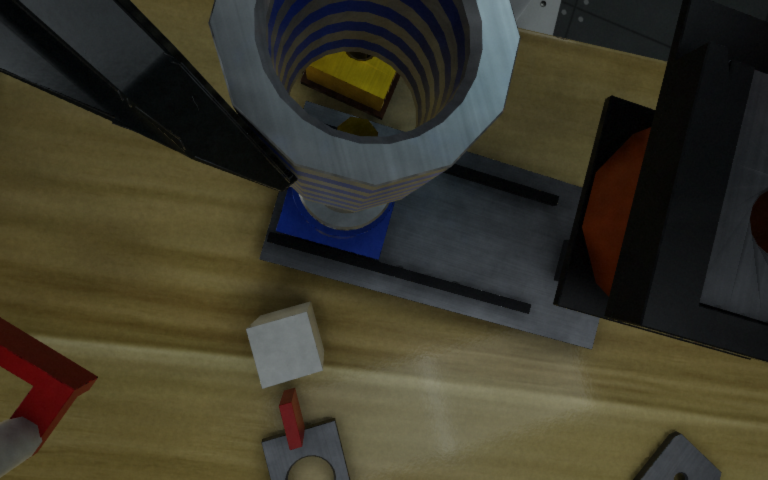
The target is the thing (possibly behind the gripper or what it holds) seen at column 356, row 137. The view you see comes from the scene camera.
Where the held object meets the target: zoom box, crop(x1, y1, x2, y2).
crop(220, 0, 530, 310)
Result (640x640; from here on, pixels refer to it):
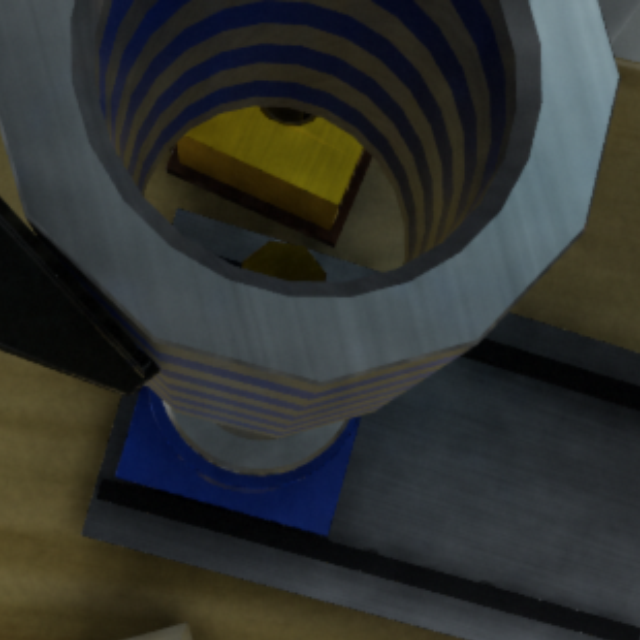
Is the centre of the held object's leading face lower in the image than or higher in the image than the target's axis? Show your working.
Lower end at (273, 241), target at (282, 283)
Gap along the axis ≈ 12.1 mm
Pushed straight on, it lands at (268, 268)
Its miss has a component of 14.7 px toward the top of the picture
Scale that way ≈ 7.43 px/mm
Offset = 14.7 / 7.43 = 2.0 mm
So: higher
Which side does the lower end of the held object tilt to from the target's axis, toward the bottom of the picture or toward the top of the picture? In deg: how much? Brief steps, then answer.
Lower end at (273, 241)
30 mm back along its center line: (296, 140)
If it were straight, that would be at (289, 140)
The difference has a component of 1.2 px toward the top of the picture
At about 11.23 px/mm, that's 1.2 / 11.23 = 0.1 mm
Its top leans asin(0.1 / 30) = 0° that way
So: 0 degrees
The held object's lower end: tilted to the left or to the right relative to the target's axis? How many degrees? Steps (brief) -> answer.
Lower end at (273, 241)
30 mm back along its center line: (296, 140)
If it were straight, that would be at (289, 140)
The difference has a component of 7.1 px to the right
At about 11.33 px/mm, that's 7.1 / 11.33 = 0.6 mm
Its top leans asin(0.6 / 30) = 1° that way, so its lower end points to the left
So: 1 degree left
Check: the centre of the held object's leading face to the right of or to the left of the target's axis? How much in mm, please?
1.8 mm left
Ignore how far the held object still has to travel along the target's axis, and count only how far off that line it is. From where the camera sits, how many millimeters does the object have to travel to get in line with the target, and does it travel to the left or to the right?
1.8 mm, to the right
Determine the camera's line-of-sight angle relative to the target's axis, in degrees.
15
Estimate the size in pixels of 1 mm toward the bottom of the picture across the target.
7.4
